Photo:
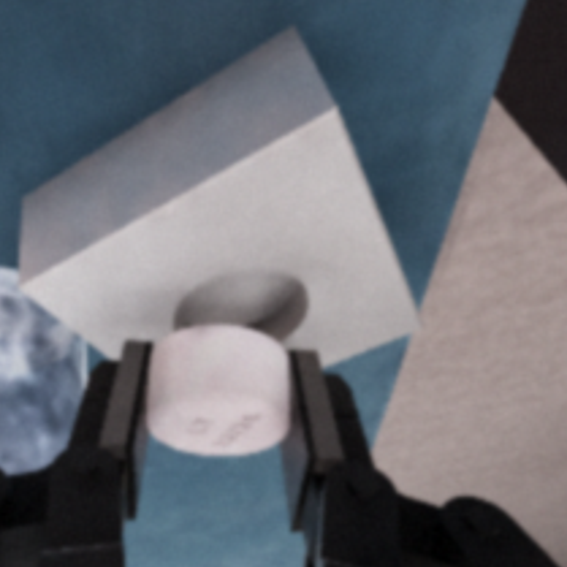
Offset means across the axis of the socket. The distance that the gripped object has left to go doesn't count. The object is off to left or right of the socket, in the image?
Left
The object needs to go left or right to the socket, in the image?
Right
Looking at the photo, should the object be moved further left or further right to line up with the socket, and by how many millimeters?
Further right, 7.7 mm
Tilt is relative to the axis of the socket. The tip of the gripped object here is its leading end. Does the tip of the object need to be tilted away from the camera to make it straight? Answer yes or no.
yes
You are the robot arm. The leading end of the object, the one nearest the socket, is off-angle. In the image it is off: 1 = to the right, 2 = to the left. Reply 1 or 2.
1
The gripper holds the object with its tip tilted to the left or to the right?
The tip is tilted to the right.
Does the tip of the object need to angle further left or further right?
Further left
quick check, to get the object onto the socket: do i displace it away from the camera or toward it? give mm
away from the camera, 4.8 mm
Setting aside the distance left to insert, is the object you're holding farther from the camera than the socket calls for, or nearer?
Nearer
